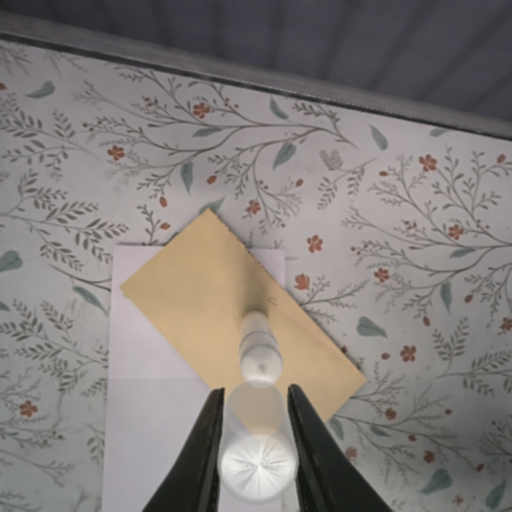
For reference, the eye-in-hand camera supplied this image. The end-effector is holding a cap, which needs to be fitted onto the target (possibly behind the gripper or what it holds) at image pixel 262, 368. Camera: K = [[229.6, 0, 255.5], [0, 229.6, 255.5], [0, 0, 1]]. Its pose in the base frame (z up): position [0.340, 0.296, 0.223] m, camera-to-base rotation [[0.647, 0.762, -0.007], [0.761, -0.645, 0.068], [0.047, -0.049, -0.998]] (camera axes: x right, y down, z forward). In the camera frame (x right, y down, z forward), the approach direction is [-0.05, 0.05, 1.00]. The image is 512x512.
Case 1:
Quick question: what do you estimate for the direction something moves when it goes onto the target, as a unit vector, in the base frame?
[0.00, 0.00, -1.00]
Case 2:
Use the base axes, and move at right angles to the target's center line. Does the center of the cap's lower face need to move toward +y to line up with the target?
Yes
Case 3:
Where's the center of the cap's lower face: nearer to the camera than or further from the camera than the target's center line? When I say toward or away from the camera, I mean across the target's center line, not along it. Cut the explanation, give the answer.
Further
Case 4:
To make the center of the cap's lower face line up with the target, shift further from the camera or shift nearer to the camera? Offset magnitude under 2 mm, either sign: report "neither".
Nearer
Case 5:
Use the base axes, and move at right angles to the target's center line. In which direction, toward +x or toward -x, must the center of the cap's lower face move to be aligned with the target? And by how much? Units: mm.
2 mm -x
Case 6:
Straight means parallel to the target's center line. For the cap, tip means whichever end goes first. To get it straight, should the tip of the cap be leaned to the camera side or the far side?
Lean it 3° to the far side.
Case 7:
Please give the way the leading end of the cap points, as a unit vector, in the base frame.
[-0.04, 0.04, -1.00]
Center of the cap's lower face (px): [255, 410]
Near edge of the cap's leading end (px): [251, 379]
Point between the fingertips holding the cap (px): [255, 401]
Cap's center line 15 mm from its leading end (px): [256, 439]
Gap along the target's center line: 24 mm
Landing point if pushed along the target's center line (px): [253, 381]
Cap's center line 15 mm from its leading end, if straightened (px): [257, 436]
